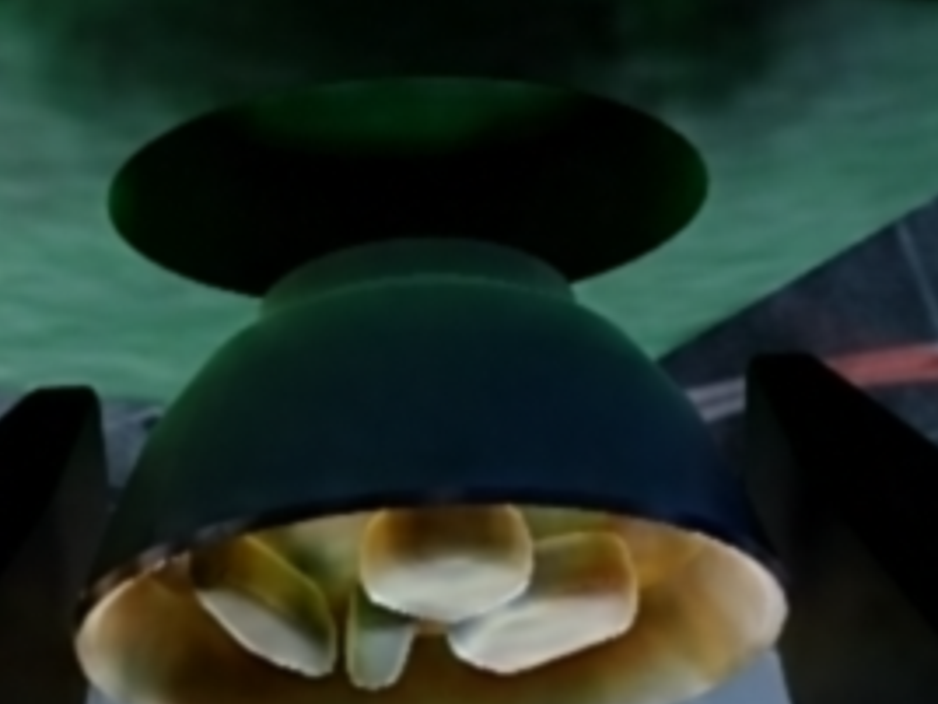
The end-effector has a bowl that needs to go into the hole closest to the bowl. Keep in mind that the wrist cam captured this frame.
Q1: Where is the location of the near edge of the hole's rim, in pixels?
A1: (404, 77)

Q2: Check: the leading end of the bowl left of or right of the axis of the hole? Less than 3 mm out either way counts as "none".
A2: none

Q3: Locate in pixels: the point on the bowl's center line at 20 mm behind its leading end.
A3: (433, 638)

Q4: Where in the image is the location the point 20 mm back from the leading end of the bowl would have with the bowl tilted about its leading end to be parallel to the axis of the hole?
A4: (429, 651)

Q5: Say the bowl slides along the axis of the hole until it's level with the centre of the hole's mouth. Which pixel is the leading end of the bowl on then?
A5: (412, 209)

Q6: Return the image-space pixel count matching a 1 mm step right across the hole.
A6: 14.6

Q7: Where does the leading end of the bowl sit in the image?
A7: (416, 316)

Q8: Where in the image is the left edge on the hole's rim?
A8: (109, 219)

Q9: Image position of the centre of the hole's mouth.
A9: (409, 206)

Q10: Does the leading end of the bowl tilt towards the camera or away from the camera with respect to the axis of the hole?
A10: Away

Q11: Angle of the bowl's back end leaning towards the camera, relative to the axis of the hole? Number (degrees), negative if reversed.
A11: 7.7

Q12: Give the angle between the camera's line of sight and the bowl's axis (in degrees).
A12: 64.0°

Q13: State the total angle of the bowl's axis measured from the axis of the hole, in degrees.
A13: 7.7°
